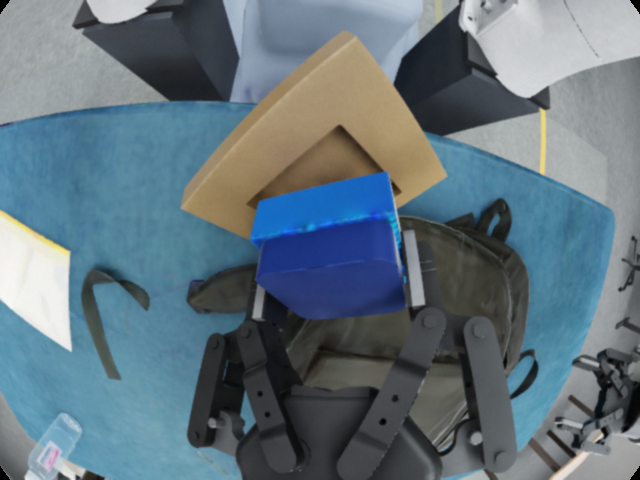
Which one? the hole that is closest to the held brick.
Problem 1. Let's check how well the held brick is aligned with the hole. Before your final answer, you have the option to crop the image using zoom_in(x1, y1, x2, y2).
zoom_in(160, 40, 460, 340)
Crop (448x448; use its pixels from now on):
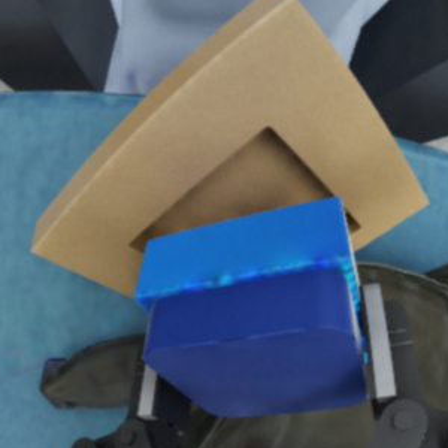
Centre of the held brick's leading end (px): (267,277)
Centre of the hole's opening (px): (252,233)
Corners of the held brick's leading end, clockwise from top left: (146,239), (339,193), (364,309), (220,331)
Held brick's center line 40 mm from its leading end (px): (266,381)
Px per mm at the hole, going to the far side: 1.8
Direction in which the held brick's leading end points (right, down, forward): [0.05, -0.83, 0.56]
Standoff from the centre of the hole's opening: 22.4 mm
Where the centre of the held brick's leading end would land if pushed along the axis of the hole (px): (254,234)
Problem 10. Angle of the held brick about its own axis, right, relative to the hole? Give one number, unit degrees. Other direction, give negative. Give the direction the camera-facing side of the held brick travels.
19
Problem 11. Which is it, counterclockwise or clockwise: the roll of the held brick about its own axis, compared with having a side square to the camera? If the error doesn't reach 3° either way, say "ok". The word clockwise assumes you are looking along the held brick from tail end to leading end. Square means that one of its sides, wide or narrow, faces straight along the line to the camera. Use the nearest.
Counterclockwise
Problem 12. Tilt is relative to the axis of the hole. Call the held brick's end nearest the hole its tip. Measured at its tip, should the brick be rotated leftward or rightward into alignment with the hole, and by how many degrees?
Leftward, 14°
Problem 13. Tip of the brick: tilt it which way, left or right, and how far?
14° to the left
